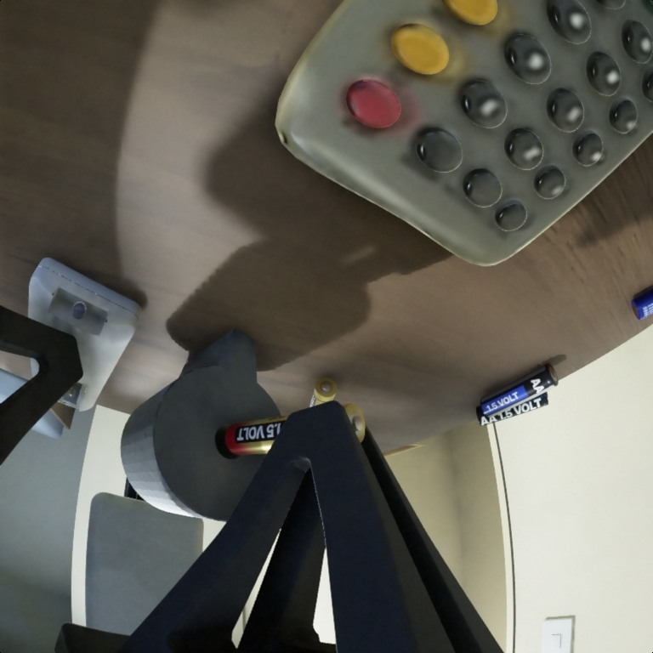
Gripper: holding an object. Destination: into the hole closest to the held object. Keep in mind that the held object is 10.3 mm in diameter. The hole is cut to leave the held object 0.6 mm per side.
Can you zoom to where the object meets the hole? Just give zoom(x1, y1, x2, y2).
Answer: zoom(200, 380, 310, 490)
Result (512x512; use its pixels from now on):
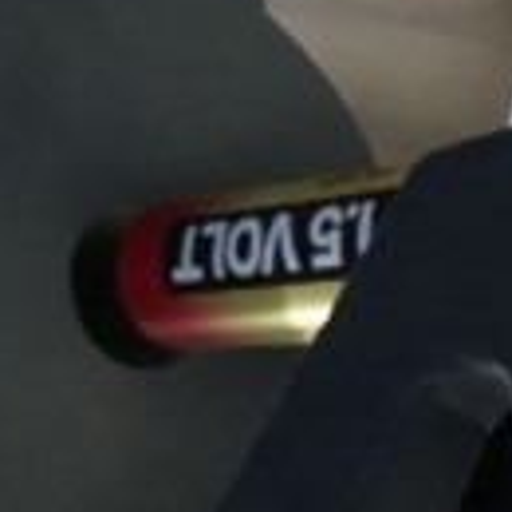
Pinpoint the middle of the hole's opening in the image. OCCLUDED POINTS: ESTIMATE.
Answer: (141, 288)
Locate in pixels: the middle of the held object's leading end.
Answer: (170, 275)
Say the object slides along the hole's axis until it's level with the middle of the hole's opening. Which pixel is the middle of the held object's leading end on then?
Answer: (162, 277)
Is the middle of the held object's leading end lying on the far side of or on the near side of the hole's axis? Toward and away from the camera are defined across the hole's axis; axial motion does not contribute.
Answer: Far side
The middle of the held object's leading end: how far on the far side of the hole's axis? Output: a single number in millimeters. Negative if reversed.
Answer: 2
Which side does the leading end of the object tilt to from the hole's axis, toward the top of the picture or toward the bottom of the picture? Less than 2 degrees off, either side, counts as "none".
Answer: Up
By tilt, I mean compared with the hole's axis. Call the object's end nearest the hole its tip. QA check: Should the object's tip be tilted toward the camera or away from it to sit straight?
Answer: The tip should be tilted 6° away from the camera.
